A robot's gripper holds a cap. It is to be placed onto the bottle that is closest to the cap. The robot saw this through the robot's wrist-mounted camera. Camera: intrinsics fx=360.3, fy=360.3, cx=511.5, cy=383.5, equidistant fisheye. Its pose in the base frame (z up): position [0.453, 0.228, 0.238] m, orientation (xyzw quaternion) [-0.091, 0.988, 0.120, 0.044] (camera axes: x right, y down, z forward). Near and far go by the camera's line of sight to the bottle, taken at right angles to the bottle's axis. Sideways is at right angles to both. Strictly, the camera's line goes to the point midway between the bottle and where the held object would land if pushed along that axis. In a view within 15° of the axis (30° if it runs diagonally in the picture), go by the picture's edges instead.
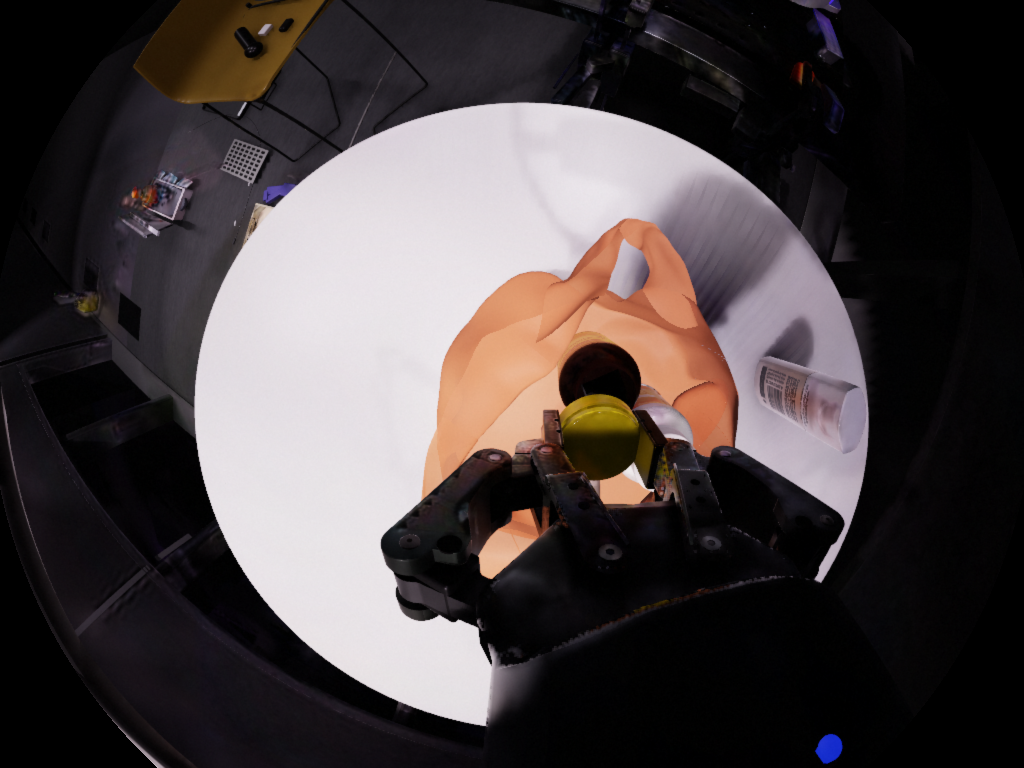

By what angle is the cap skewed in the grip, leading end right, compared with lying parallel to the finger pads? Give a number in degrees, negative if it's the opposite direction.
0
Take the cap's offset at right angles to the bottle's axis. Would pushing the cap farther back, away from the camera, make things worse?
Yes
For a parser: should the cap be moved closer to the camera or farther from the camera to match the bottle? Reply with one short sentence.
It should be moved closer to the camera.
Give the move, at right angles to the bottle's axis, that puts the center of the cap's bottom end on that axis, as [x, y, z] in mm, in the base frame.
[-5.1, -13.8, 0.0]
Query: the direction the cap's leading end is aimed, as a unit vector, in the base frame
[0.09, -0.19, -0.98]
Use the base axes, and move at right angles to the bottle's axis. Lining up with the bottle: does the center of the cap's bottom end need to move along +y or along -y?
-y
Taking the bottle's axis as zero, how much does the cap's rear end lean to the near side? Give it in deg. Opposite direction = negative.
-12
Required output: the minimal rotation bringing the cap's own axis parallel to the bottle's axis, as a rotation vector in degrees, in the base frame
[11, 5, 0]
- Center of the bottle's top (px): [607, 396]
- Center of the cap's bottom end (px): [595, 431]
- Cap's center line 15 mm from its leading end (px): [600, 449]
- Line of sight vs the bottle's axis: 17°
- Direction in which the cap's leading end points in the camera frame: [0.05, -0.43, 0.90]
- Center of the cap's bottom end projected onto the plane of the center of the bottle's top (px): [591, 419]
